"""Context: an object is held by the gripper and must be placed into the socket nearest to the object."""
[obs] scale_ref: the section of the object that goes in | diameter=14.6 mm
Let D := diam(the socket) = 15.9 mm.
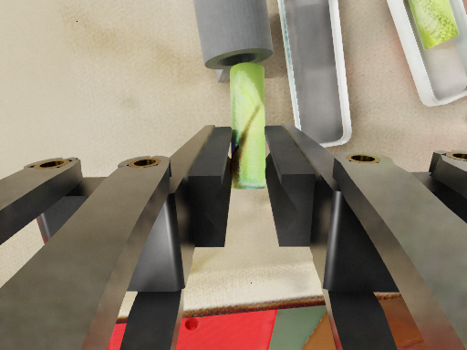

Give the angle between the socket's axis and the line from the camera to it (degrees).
76 degrees
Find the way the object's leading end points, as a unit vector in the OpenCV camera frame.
[-0.01, -1.00, 0.02]
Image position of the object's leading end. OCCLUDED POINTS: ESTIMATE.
[247, 68]
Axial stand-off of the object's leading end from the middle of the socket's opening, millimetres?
3.0 mm
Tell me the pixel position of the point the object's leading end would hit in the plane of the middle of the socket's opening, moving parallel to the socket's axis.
[246, 61]
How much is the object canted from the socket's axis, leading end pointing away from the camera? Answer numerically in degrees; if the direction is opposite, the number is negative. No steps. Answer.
11
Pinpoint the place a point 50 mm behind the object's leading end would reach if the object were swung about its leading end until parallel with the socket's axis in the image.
[263, 180]
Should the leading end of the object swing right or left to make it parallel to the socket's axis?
left
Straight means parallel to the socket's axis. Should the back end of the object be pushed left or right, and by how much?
Right, 8°
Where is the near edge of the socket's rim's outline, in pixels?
[237, 54]
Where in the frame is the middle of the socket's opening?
[238, 60]
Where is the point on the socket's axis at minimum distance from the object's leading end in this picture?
[239, 67]
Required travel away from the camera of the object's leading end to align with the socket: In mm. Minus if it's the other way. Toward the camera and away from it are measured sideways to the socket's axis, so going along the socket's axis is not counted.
-4.8
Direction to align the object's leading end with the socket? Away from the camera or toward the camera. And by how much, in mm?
toward, 4.8 mm
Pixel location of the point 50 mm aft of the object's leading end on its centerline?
[248, 184]
